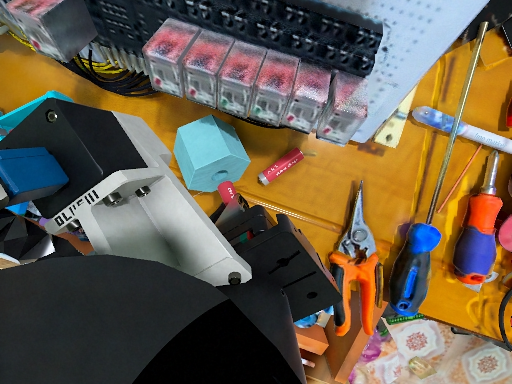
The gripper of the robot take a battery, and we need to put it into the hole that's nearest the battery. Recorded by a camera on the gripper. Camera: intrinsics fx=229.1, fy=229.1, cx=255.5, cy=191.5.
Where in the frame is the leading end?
(224, 184)
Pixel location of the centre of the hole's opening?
(219, 175)
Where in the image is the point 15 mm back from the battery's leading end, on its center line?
(230, 198)
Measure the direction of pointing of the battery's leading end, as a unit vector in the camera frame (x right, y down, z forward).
[-0.43, -0.85, 0.31]
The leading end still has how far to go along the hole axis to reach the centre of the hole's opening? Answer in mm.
5 mm
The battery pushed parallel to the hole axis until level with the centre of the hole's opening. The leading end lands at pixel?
(222, 179)
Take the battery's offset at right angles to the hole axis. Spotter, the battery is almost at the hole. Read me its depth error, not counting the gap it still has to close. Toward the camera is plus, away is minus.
-9 mm
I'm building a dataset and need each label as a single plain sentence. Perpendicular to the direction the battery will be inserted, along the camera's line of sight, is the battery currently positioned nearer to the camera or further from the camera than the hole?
It is positioned further from the camera.
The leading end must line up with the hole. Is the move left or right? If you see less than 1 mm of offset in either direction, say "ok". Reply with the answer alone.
ok
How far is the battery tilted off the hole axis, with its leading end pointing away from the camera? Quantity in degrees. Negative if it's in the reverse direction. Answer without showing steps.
-2
